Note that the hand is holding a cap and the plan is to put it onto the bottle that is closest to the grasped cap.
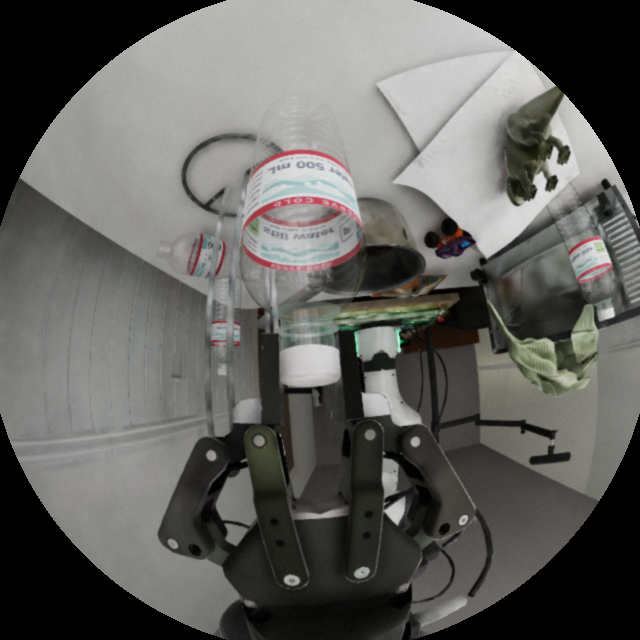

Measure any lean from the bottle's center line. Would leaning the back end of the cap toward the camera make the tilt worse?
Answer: Yes
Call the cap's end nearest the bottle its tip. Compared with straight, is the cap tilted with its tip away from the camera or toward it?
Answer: It's tilted with its tip away from the camera.
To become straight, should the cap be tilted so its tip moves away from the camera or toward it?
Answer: It should be tilted so its tip moves toward the camera.
